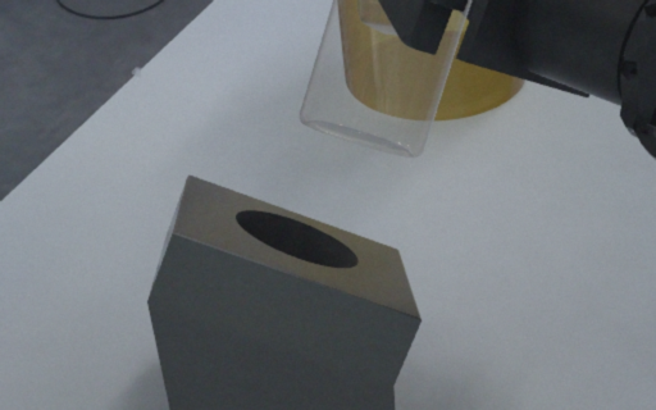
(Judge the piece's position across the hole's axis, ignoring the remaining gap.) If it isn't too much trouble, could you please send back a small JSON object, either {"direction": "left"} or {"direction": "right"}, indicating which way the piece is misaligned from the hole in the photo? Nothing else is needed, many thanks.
{"direction": "right"}
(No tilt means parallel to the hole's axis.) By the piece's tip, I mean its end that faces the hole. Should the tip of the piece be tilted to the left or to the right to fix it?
The tip should be tilted to the left.
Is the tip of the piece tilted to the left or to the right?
The tip is tilted to the right.
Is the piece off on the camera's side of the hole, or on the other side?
the other side
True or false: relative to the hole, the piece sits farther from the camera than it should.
True
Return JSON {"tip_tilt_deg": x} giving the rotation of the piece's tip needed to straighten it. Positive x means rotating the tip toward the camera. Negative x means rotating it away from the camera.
{"tip_tilt_deg": -5}
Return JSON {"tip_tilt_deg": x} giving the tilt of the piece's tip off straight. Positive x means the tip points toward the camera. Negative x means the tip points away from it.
{"tip_tilt_deg": 5}
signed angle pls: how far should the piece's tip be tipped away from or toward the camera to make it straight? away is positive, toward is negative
+5°
